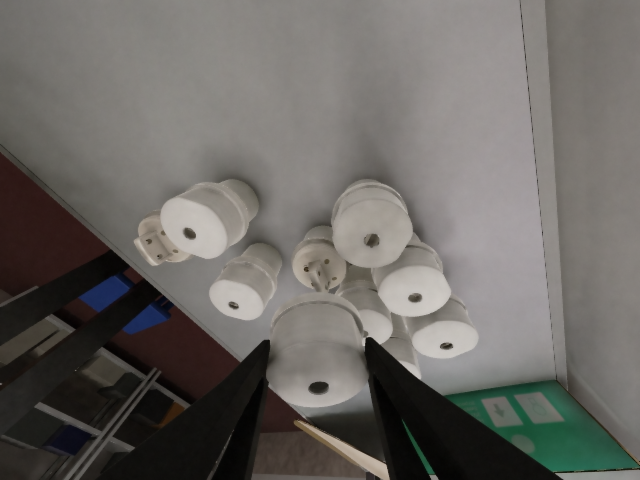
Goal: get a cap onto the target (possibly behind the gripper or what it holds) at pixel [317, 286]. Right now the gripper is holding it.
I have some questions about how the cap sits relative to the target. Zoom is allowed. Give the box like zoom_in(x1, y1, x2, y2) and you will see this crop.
zoom_in(240, 240, 420, 420)
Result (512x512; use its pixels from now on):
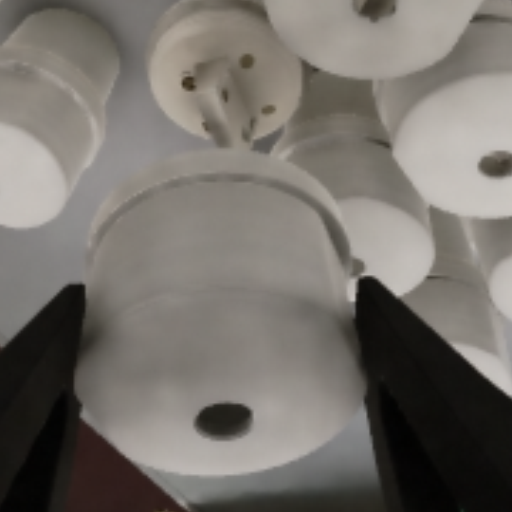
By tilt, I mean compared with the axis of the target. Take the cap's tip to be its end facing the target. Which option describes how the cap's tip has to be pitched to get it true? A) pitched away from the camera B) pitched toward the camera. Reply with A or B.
B
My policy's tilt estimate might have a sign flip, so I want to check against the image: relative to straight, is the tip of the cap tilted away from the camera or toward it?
The tip is tilted away from the camera.
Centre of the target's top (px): [221, 132]
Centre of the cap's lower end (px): [218, 250]
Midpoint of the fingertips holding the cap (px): [222, 309]
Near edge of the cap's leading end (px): [235, 147]
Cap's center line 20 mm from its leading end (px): [222, 348]
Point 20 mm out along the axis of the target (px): [208, 196]
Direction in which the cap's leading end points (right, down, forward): [-0.05, -0.41, 0.91]
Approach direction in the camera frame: [0.13, -0.49, 0.86]
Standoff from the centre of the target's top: 33 mm
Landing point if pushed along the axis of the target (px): [237, 134]
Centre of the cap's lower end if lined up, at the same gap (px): [197, 248]
